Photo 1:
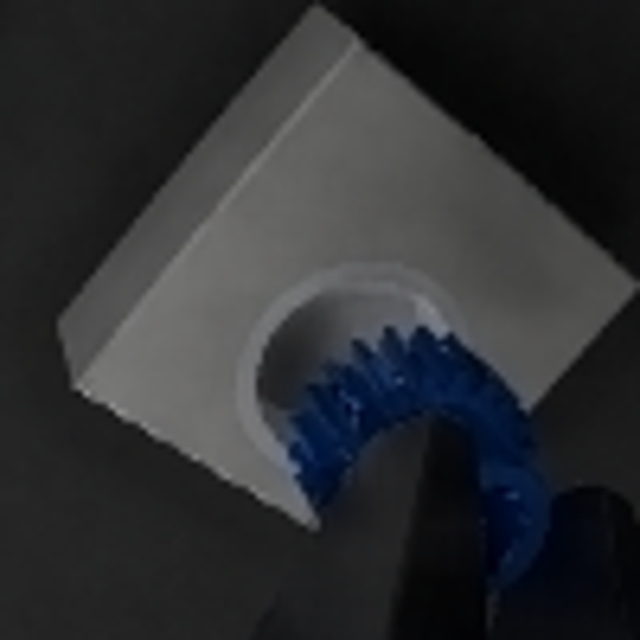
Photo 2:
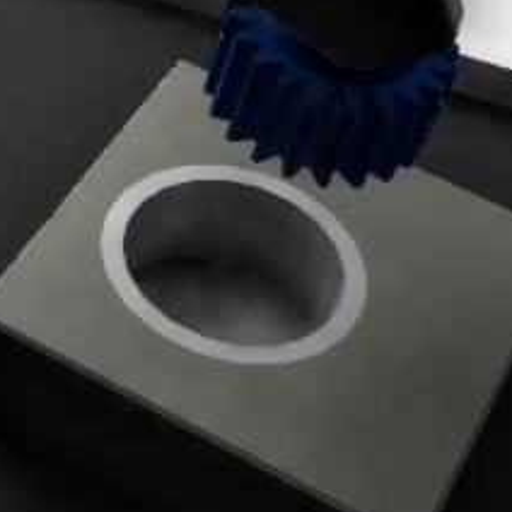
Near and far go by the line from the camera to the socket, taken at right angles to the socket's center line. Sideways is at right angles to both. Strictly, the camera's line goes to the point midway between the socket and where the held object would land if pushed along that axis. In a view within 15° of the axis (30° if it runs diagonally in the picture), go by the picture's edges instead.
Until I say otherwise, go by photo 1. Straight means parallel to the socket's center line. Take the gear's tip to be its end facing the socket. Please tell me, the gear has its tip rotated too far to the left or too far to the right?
Too far to the left.

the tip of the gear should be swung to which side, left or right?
right

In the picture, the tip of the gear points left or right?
left

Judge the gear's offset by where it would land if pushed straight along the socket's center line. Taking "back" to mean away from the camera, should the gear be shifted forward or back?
back

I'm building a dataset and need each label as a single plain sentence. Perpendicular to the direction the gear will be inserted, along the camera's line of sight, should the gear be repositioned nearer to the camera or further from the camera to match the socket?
It should be repositioned further from the camera.

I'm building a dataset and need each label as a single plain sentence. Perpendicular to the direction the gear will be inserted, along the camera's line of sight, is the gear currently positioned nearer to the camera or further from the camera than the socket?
It is positioned nearer to the camera.
